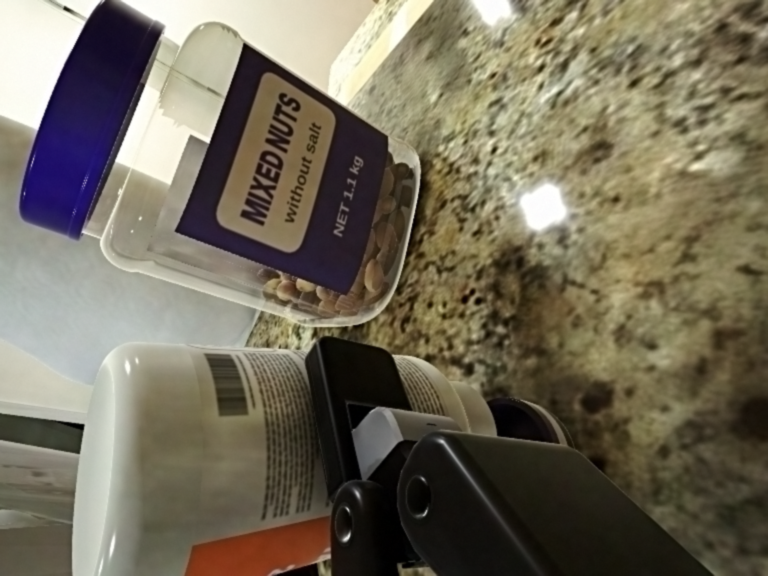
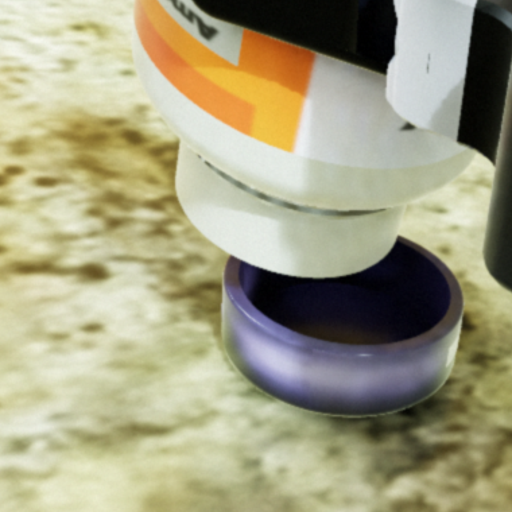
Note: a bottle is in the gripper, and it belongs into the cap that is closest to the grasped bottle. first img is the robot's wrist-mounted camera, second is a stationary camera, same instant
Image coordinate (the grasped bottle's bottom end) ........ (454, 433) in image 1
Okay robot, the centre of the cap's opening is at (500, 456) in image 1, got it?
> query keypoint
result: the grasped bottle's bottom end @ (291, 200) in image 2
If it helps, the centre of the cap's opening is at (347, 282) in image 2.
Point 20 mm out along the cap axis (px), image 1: (459, 449)
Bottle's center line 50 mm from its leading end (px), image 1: (328, 447)
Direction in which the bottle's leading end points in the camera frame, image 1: [0.77, 0.13, 0.62]
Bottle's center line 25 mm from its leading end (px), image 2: (320, 68)
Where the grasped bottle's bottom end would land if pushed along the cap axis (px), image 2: (286, 273)
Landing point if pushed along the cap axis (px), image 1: (481, 438)
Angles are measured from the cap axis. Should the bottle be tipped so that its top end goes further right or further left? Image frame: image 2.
left
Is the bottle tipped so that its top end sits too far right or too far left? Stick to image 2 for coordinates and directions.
right
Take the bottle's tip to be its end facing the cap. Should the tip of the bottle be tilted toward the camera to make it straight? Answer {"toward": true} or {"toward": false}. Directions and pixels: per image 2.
{"toward": true}
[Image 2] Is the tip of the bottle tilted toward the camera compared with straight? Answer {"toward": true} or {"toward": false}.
{"toward": false}
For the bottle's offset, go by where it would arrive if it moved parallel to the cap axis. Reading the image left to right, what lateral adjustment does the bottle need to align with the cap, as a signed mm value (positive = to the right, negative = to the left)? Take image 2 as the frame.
+10 mm
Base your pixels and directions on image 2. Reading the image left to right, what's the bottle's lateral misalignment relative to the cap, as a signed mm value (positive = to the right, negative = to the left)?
-10 mm
